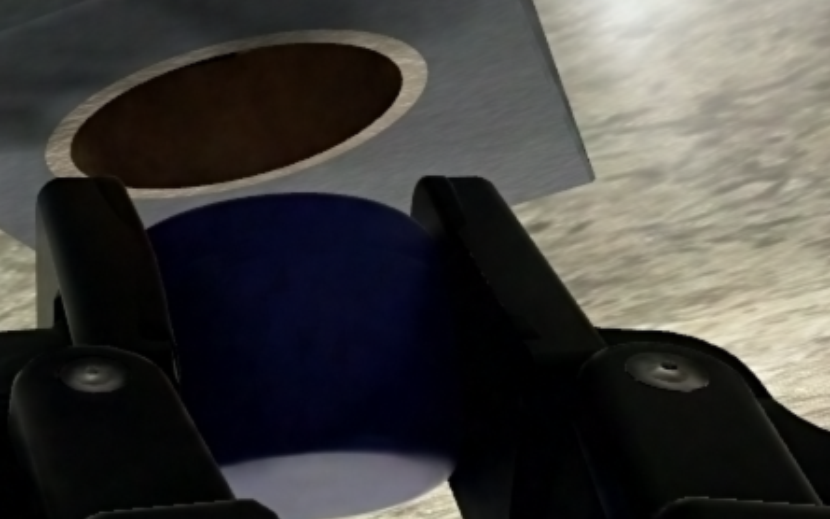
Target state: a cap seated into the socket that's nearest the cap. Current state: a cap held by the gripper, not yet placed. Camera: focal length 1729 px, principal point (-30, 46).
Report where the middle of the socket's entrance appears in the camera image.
(235, 121)
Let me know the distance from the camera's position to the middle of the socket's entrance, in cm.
17.1 cm
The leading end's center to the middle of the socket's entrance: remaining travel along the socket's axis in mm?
13 mm
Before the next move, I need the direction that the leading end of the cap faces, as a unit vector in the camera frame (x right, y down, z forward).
[-0.02, -0.88, 0.47]
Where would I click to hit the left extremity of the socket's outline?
(72, 162)
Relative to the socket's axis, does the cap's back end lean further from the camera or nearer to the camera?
nearer
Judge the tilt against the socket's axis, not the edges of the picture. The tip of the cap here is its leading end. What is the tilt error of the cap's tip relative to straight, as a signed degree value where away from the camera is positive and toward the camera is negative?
+4°
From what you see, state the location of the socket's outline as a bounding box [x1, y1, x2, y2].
[69, 42, 401, 189]
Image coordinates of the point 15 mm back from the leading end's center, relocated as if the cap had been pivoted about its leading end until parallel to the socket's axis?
(308, 404)
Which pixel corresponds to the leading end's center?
(268, 249)
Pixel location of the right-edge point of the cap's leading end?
(431, 231)
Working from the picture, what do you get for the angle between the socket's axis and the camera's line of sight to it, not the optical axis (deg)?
68
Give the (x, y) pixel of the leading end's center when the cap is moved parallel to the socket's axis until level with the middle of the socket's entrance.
(235, 122)
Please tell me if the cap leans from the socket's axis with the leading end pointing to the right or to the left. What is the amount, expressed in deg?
8° right
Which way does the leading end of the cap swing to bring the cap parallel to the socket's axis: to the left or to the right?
left
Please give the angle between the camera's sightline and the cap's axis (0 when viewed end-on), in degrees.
69
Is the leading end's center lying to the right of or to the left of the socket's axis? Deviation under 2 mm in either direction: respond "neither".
neither
